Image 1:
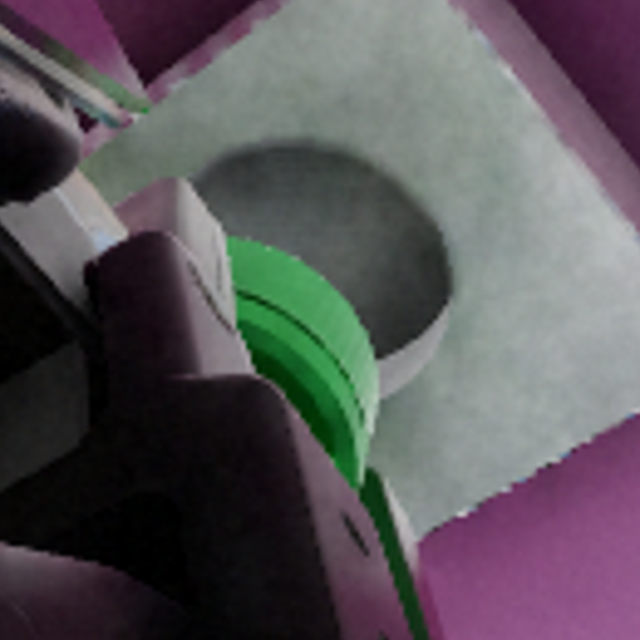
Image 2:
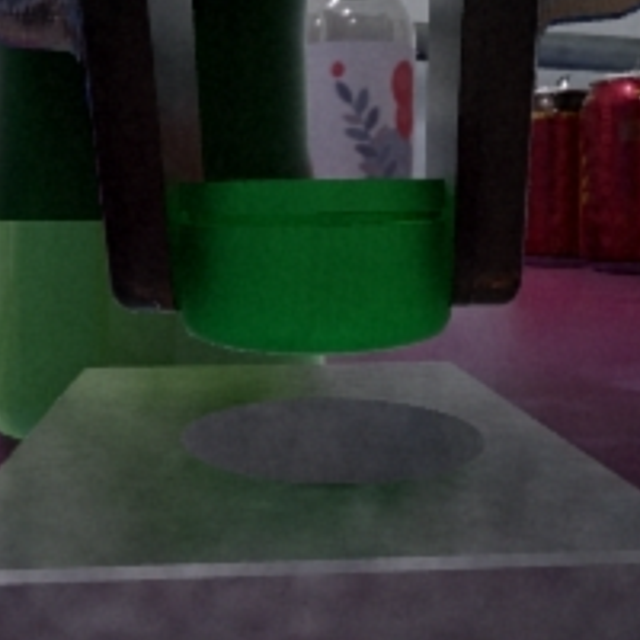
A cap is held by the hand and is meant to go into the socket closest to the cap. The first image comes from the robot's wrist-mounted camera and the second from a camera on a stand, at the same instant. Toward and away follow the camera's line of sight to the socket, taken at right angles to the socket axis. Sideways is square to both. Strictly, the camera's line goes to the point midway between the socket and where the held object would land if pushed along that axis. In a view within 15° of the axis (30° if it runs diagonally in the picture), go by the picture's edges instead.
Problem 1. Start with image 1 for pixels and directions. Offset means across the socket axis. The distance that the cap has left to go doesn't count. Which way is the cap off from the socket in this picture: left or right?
left

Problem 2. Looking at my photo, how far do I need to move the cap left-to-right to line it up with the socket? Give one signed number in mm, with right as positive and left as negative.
+2.7 mm

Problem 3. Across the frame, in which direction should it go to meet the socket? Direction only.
right

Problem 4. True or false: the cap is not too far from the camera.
False

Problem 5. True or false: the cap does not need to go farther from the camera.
True
